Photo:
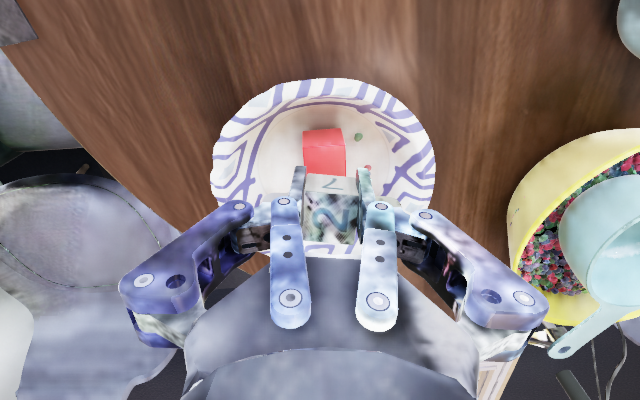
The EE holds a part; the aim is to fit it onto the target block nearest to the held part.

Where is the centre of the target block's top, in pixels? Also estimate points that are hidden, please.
(326, 185)

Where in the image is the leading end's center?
(329, 197)

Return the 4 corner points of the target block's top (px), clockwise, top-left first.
(301, 147), (345, 143), (347, 218), (309, 221)

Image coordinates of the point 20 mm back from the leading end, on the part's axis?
(329, 211)

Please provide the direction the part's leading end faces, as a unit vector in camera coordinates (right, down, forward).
[0.03, -0.39, 0.92]

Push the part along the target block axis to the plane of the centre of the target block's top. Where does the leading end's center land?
(327, 179)

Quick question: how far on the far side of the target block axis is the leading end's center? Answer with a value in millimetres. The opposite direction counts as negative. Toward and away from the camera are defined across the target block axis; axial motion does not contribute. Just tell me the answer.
-4.9

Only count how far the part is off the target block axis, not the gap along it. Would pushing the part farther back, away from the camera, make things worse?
No

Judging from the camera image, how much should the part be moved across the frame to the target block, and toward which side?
1.3 mm toward the left

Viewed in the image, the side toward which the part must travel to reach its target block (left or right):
Left

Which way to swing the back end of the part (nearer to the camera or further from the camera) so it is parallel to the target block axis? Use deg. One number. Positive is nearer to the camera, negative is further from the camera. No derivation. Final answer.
-11

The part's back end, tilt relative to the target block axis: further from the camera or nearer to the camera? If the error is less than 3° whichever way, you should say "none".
Nearer

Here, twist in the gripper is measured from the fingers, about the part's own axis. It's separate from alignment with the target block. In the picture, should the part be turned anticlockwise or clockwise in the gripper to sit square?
anticlockwise

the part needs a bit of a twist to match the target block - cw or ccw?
ccw

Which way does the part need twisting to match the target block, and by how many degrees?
Counterclockwise, 8°

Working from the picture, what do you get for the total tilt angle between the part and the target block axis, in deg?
12
